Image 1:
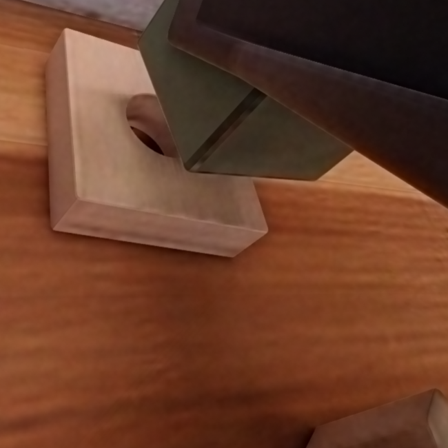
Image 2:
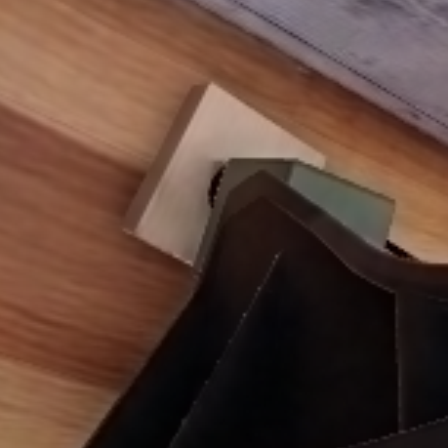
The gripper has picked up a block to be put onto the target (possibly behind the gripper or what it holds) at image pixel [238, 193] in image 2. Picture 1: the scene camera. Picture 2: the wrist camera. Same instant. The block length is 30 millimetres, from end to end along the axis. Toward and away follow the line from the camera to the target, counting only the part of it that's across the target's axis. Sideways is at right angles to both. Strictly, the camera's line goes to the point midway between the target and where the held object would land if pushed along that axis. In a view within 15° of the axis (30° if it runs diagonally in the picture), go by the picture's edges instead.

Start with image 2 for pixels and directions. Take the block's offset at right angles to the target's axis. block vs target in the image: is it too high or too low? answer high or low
low
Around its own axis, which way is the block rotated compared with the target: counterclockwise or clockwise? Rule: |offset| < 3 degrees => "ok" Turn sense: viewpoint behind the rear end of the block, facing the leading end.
Counterclockwise
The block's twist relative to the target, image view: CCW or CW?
CCW
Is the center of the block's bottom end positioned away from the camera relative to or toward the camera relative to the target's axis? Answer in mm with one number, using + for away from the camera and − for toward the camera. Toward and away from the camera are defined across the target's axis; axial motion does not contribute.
-0.6
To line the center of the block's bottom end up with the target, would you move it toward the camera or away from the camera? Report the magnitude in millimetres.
Away, 0.6 mm
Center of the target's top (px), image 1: (162,123)
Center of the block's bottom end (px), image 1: (222,112)
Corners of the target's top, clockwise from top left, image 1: (63,25), (218,73), (272,232), (77,198)
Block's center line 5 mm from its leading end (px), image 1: (239,94)
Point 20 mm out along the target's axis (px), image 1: (218,57)
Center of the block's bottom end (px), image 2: (259,233)
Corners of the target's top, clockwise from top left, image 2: (210,81), (328,156), (265,298), (133,234)
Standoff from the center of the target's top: 15.0 mm
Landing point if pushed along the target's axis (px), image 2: (230,226)
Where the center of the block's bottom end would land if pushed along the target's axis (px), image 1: (177,158)
